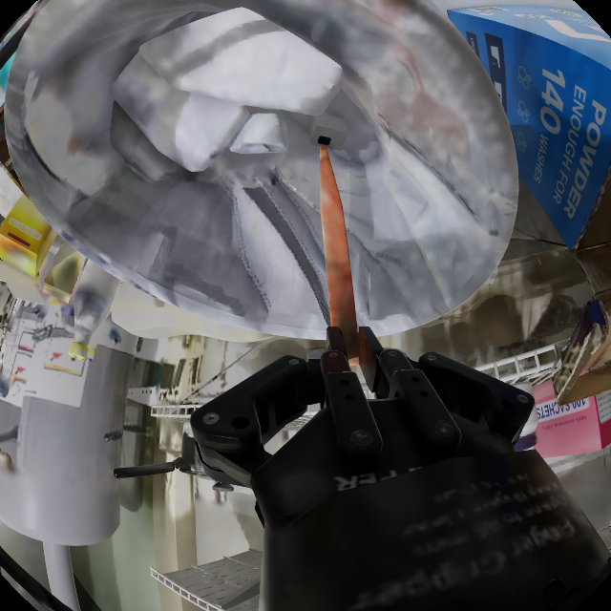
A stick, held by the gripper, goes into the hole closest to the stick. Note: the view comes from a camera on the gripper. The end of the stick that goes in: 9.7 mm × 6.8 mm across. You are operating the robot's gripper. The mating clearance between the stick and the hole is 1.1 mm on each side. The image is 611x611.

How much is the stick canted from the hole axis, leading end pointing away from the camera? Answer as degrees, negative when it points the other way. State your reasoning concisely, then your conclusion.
If it were straight, the stick would be seen about 29° from end-on
It's seen about 36° from end-on
Its rear end leans 36 - 29 = 7° away from the camera, so its leading end points towards the camera
=> -7
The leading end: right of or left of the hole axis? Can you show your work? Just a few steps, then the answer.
Leading end at (322,147), hole at (324,140)
Gap along the axis ≈ 15.0 mm
Pushed straight in, it lands at (321,140)
Its miss has a component of 2.3 px left
Scale that way ≈ 0.97 px/mm
Offset = 2.3 / 0.97 = 2.4 mm
=> Left
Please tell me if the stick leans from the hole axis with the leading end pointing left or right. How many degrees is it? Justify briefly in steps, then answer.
Leading end at (322,147)
50 mm back along its center line: (327,180)
If it were straight, that would be at (326,174)
The difference has a component of 0.1 px right
At about 1.16 px/mm, that's 0.1 / 1.16 = 0.1 mm
Its rear end leans asin(0.1 / 50) = 0° that way
=> 0°
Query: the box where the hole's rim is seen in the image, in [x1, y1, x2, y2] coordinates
[317, 135, 331, 145]
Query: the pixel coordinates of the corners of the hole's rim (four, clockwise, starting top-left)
(319,135), (331,138), (328,145), (317,143)
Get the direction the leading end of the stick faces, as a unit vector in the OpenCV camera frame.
[-0.04, -0.93, 0.37]
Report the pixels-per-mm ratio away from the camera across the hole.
0.8
